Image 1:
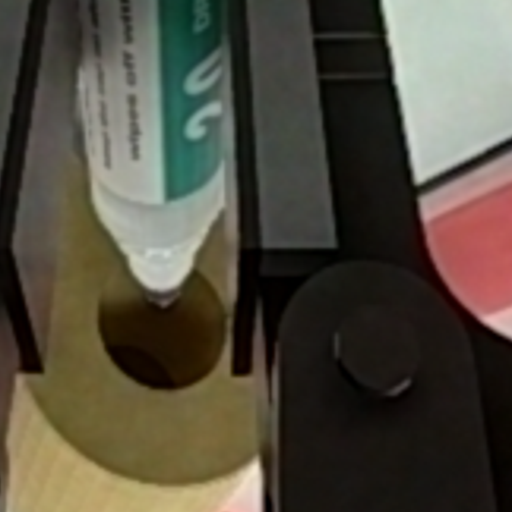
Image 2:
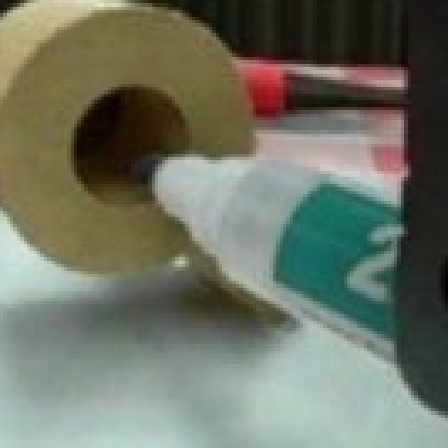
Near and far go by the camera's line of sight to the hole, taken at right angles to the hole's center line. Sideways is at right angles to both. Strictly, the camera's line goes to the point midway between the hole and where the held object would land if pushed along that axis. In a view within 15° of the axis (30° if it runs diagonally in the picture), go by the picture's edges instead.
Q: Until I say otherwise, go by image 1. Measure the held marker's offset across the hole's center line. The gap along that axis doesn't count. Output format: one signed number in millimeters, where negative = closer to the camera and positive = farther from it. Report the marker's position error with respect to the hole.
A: 2

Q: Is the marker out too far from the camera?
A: Yes

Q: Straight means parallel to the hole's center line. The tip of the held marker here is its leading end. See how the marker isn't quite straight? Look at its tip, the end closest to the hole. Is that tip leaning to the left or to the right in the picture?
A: Right

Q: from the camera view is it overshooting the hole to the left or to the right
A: to the left
